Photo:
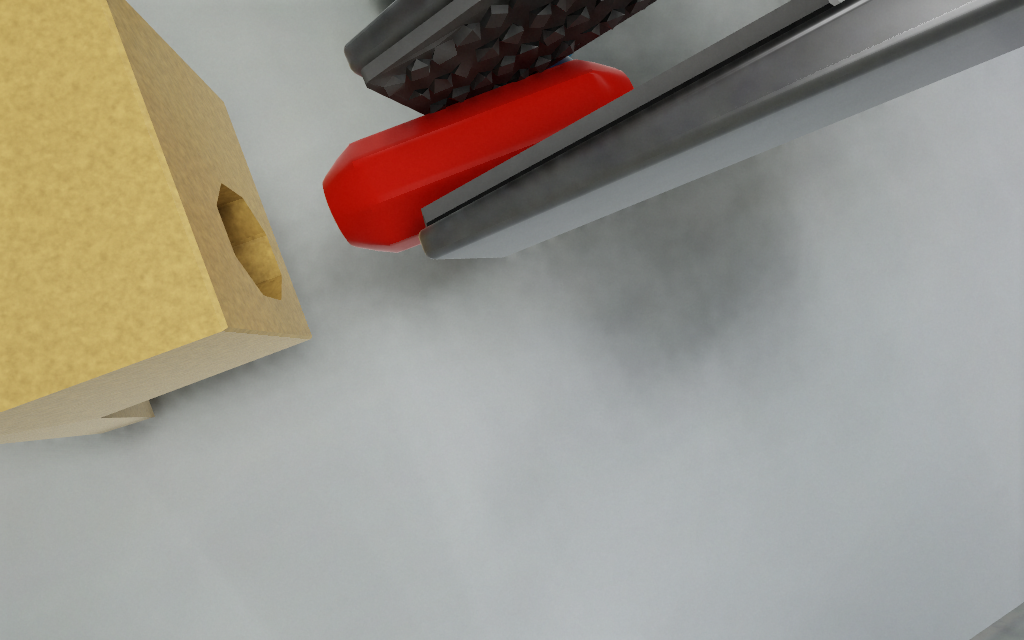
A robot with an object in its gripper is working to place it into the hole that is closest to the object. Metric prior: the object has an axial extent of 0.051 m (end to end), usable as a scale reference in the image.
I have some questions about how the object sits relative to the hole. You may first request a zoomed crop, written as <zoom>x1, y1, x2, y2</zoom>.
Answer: <zoom>90, 0, 650, 560</zoom>
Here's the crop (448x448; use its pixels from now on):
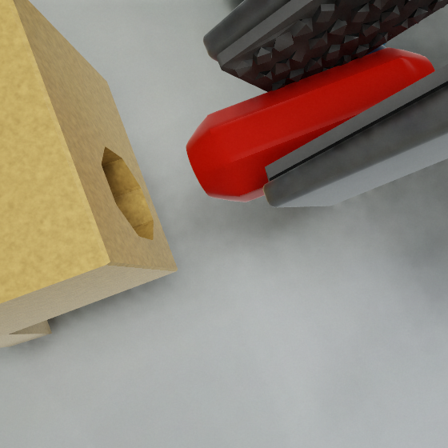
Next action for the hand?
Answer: Swing the object's rear end 3° to the far side, pivoting on its leading end. Then push it straight in.
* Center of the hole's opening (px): (130, 195)
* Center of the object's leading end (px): (198, 171)
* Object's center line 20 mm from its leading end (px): (291, 135)
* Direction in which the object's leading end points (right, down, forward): [-0.93, 0.37, -0.05]
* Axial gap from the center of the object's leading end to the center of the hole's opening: 14.0 mm
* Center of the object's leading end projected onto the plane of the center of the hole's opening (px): (130, 195)
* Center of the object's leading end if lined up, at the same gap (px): (198, 171)
